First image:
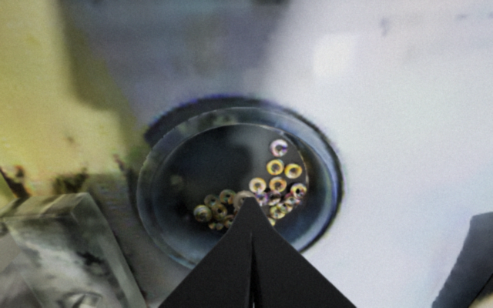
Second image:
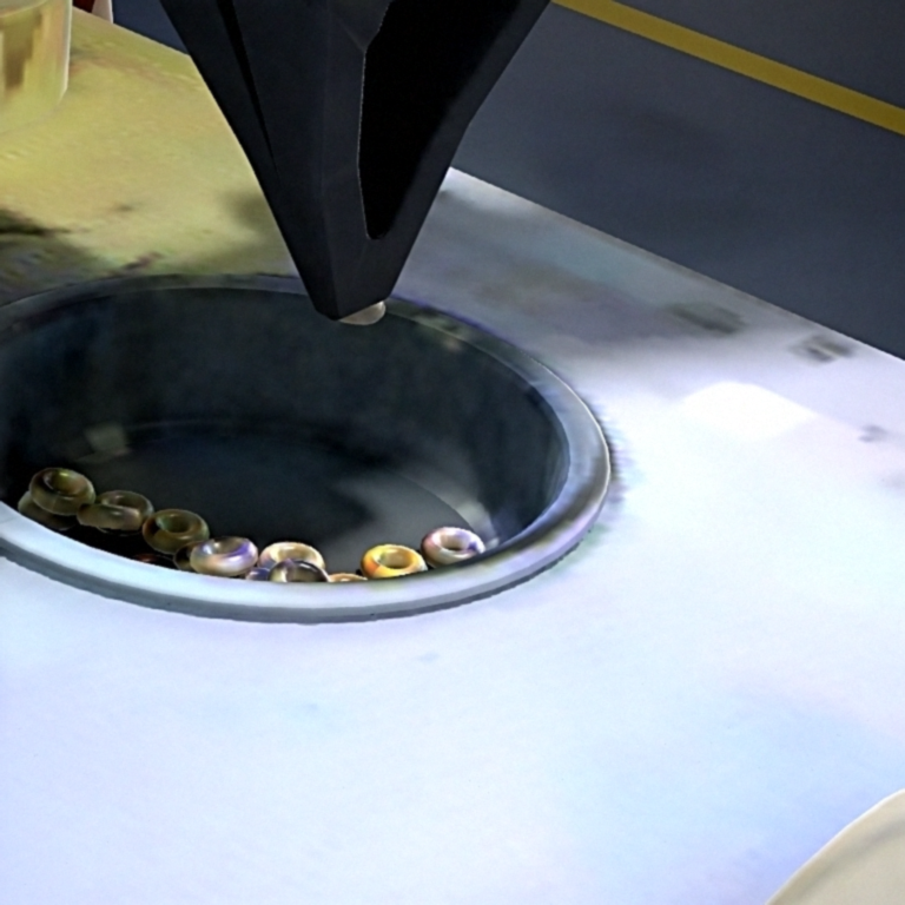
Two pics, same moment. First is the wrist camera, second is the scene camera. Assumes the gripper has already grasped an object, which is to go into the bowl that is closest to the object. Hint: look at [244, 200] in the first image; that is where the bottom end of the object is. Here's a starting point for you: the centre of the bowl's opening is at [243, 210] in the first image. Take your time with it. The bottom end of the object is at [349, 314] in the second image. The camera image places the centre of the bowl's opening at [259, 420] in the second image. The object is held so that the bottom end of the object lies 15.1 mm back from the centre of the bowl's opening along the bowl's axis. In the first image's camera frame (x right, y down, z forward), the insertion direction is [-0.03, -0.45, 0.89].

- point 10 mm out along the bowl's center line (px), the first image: [243, 222]
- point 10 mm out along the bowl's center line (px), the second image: [264, 366]
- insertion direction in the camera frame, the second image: [-0.11, 0.88, 0.46]
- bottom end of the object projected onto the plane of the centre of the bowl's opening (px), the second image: [341, 394]
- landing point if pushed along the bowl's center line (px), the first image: [244, 182]

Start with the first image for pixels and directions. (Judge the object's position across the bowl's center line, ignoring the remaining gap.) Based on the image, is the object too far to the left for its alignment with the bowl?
No

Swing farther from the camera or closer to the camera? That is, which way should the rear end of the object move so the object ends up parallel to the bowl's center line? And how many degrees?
8° farther

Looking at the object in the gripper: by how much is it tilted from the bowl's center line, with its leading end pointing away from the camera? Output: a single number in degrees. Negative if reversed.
8

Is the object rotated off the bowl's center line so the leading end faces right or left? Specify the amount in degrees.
1° right

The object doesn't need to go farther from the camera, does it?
Yes, it does.
